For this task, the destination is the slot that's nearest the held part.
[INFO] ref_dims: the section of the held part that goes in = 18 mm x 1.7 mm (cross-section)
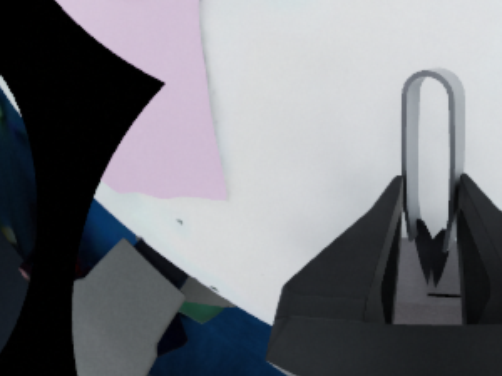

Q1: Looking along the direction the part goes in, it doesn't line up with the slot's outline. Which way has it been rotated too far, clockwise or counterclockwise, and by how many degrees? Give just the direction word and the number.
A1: clockwise 27
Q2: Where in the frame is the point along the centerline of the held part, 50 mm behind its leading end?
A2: [433, 205]
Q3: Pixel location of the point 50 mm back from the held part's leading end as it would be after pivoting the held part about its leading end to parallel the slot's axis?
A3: [433, 202]
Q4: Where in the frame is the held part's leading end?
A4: [431, 287]
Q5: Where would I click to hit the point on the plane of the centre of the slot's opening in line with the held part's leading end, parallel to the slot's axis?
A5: [431, 295]
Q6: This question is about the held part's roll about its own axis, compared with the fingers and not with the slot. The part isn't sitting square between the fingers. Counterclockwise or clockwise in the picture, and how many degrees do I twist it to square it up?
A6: Counterclockwise, 33°
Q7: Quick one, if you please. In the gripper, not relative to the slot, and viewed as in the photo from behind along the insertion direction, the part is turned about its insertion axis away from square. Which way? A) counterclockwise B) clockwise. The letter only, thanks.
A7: B
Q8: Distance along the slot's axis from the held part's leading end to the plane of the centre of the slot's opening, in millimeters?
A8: 6.0 mm
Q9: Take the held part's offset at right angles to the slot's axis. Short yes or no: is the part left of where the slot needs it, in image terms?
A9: Yes
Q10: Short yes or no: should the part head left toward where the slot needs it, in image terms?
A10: No
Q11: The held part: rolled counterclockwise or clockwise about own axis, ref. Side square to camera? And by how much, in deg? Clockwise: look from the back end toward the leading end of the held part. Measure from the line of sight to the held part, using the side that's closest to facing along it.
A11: clockwise, 31 deg
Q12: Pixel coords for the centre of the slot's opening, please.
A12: [444, 295]
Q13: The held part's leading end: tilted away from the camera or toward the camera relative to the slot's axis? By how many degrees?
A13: away, 3 deg
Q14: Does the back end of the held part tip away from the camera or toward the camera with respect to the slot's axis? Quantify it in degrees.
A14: toward, 3 deg
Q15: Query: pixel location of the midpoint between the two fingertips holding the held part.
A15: [429, 186]
